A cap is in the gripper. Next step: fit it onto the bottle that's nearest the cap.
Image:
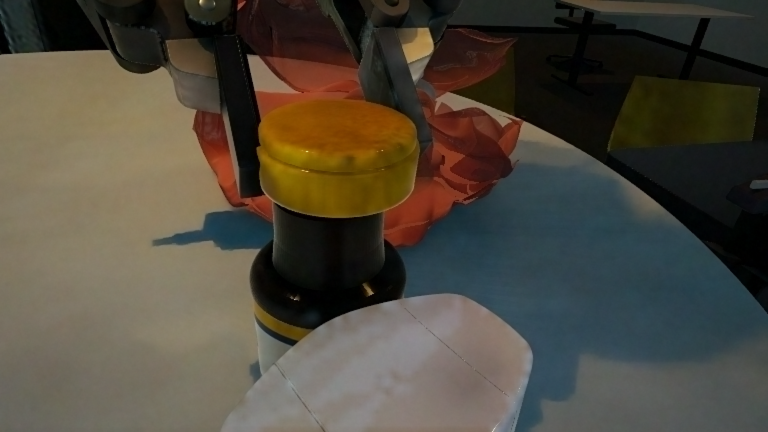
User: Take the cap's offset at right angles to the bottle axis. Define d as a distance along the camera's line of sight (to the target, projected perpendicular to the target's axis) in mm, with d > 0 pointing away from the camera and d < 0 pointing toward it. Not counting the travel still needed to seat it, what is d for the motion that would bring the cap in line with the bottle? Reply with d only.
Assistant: 6
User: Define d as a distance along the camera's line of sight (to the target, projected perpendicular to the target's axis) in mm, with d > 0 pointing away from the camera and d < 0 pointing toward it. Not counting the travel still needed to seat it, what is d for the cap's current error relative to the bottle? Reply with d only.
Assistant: -6
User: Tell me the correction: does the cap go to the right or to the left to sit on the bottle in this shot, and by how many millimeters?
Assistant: To the left, 2 millimeters
